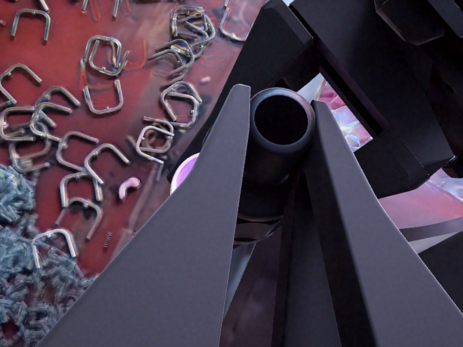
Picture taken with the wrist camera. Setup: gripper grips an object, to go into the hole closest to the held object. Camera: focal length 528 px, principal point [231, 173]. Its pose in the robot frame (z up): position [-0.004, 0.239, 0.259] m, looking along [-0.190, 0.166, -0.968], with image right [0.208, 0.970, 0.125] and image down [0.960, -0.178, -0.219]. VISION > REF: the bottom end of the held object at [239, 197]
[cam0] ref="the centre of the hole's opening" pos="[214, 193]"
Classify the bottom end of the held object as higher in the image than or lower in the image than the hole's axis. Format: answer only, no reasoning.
lower

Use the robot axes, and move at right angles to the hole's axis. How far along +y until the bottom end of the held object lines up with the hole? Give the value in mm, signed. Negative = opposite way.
-2.3

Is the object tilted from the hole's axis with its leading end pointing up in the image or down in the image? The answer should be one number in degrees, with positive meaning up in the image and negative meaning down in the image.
-6

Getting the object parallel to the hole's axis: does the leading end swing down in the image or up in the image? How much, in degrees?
up, 6°

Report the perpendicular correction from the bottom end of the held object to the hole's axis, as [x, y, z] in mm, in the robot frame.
[-8.2, -2.3, 0.0]

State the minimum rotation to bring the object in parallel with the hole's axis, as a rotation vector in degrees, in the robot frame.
[2, 6, 0]

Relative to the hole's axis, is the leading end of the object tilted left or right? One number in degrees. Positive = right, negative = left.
-1

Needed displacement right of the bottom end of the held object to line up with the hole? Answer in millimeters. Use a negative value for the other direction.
-4.0
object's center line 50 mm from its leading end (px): [278, 125]
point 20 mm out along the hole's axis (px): [221, 181]
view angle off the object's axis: 19°
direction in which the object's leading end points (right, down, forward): [-0.14, 0.33, 0.94]

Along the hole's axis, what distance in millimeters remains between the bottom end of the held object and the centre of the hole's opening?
Can't tell exactly from nearly end-on: probably 26 to 45 mm. A side view would help.
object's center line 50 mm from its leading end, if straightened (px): [276, 152]
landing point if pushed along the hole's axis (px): [226, 214]
